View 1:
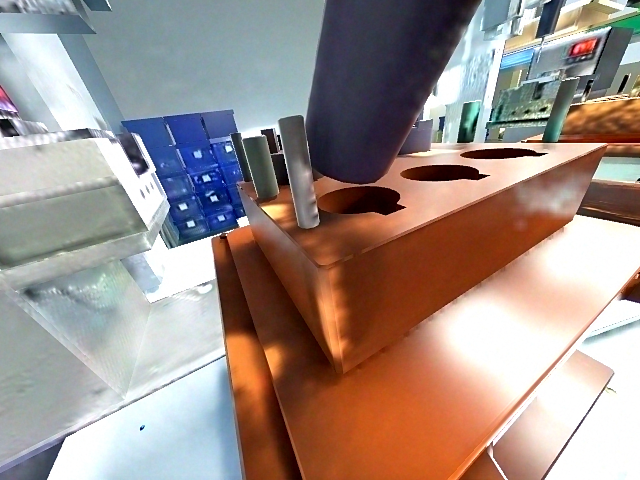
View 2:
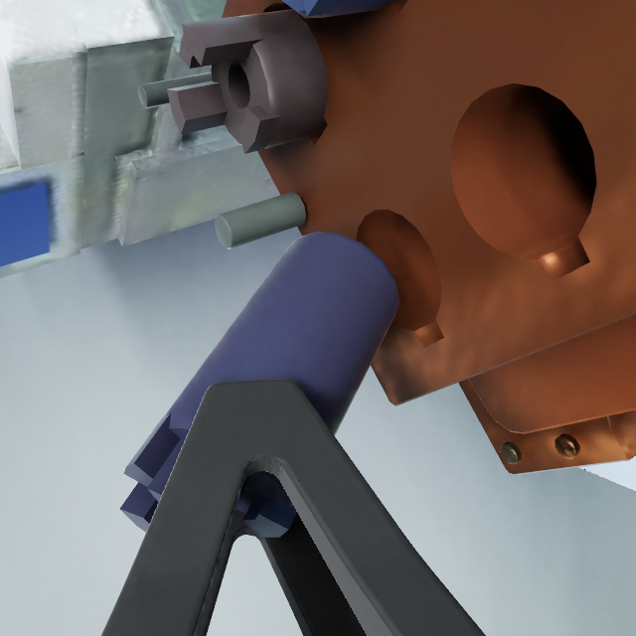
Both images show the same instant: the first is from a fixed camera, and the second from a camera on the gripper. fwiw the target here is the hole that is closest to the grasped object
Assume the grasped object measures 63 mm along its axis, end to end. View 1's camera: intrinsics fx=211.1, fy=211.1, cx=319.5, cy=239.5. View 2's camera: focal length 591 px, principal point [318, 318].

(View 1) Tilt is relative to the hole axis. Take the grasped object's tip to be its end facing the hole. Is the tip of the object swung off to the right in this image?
No.

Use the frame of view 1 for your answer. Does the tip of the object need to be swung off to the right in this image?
Yes.

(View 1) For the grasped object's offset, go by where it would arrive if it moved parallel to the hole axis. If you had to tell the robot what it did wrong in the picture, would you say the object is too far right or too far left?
I'd say it's too far left.

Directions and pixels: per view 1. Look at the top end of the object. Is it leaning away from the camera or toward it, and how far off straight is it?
Toward the camera, 20 degrees

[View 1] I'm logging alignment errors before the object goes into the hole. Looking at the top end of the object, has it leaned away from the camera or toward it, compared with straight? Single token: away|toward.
toward

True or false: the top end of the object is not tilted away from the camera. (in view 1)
True

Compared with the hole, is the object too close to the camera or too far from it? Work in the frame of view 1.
Too far

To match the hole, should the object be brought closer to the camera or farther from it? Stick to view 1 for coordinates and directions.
Closer

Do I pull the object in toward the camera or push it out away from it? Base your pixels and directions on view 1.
Pull it in toward the camera, 3.0 mm.
